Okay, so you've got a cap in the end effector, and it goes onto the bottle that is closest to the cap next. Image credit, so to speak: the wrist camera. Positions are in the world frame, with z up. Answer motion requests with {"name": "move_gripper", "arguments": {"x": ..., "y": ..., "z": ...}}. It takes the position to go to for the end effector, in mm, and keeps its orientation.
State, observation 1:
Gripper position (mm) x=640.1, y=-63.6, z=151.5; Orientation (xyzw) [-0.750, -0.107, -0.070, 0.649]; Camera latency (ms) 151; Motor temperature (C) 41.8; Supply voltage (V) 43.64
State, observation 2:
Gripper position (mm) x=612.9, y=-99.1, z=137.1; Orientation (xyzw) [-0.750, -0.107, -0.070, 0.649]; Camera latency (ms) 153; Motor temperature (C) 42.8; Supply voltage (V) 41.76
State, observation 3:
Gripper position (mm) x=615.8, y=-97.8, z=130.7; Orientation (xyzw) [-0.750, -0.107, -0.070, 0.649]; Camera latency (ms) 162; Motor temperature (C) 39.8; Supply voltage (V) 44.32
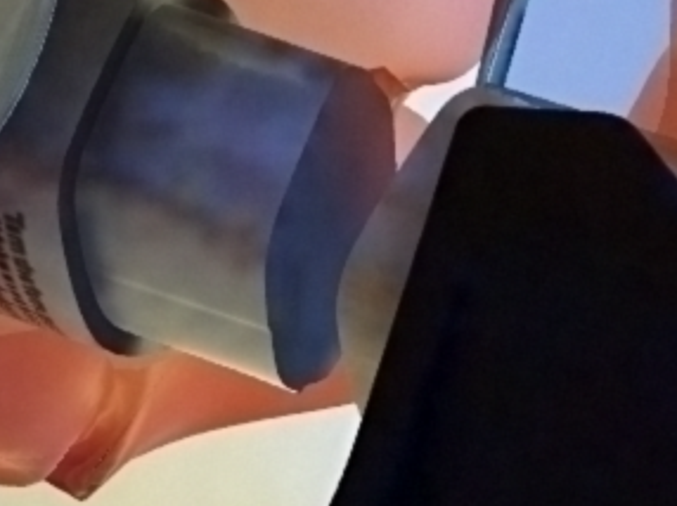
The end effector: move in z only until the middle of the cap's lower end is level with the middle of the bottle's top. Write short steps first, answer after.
Now at x=615.8, y=-97.8, z=130.7
Move by x=0.0, y=0.0, z=-12.5
x: 615.8 + 0.0 = 615.8
y: -97.8 + 0.0 = -97.8
z: 130.7 - 12.5 = 118.2
Answer: {"name": "move_gripper", "arguments": {"x": 615.8, "y": -97.8, "z": 118.2}}

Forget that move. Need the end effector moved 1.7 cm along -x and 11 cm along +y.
{"name": "move_gripper", "arguments": {"x": 598.8, "y": 12.2, "z": 130.7}}

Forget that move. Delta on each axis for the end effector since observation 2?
x=2.9, y=1.3, z=-6.4
